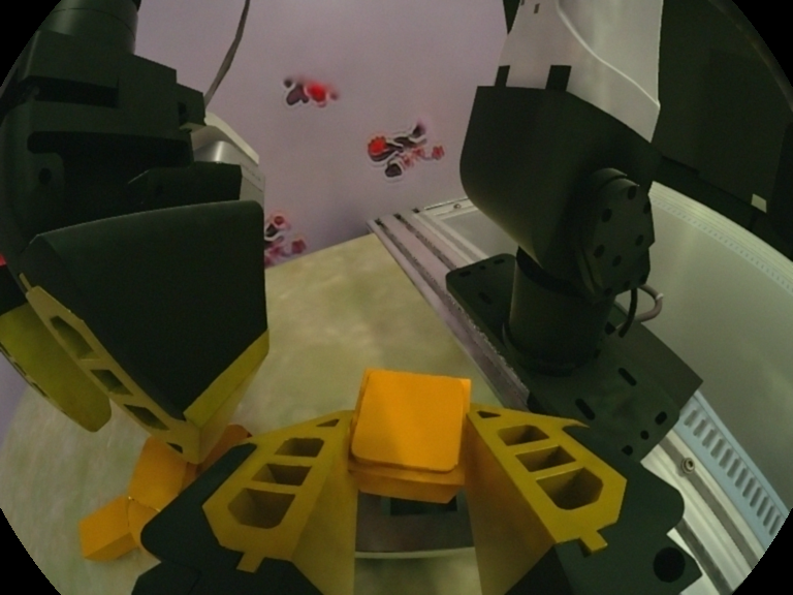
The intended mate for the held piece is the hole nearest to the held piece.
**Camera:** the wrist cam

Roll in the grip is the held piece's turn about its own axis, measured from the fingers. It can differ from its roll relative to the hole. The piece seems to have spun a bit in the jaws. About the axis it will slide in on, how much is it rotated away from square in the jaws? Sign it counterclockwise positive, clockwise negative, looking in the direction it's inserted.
-11°
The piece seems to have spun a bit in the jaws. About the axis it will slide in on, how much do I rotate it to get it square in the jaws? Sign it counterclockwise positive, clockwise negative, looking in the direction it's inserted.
11°
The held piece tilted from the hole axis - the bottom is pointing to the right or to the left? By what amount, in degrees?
Left, 4°
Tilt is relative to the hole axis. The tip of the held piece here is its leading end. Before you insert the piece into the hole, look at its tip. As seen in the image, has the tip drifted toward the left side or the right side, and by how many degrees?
The left side, 4 degrees
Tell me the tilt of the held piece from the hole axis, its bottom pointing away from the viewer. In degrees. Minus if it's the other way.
8
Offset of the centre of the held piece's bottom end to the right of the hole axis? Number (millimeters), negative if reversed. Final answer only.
-0.6
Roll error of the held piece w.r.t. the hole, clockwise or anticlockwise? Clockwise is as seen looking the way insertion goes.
Clockwise
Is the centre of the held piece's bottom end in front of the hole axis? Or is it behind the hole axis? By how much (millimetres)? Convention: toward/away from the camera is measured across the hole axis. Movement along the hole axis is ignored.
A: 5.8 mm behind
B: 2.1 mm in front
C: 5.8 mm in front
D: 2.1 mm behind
D
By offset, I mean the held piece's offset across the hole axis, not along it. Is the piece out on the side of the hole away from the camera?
Yes
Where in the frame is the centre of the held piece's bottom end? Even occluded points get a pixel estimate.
(410, 459)
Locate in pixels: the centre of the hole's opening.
(418, 479)
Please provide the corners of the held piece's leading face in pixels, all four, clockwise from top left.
(377, 416), (455, 426), (447, 503), (360, 491)
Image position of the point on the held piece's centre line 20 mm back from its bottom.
(410, 443)
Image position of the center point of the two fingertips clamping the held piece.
(408, 419)
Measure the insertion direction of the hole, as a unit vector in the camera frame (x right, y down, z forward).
[0.15, 0.77, 0.61]
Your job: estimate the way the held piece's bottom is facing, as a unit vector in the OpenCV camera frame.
[0.04, 0.71, 0.71]
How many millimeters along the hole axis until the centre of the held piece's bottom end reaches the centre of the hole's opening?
20.2 mm
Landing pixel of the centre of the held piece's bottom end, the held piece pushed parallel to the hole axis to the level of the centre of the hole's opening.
(415, 475)
